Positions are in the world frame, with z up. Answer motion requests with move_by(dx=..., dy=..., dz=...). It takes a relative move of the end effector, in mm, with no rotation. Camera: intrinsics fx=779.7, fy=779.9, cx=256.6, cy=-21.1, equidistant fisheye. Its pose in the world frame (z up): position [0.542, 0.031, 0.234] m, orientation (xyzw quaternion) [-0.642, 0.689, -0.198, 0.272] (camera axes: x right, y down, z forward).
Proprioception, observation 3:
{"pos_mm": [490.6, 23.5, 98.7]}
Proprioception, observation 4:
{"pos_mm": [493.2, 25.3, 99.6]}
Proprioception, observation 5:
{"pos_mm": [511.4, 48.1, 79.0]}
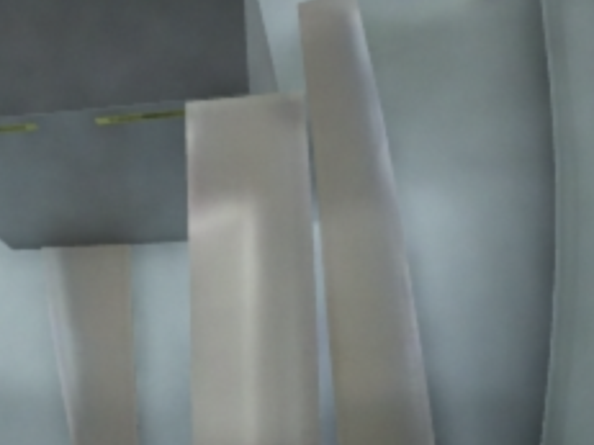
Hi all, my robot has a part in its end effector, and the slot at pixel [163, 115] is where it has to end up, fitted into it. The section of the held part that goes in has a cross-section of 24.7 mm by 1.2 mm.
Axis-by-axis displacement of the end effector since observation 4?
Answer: [18.2, 22.8, -20.6]
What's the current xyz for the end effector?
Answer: [511.4, 48.1, 79.0]
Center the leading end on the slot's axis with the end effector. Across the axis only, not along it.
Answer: move_by(dx=-0.5, dy=19.7, dz=-10.1)
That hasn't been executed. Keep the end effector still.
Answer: move_by(dx=0.0, dy=0.0, dz=0.0)
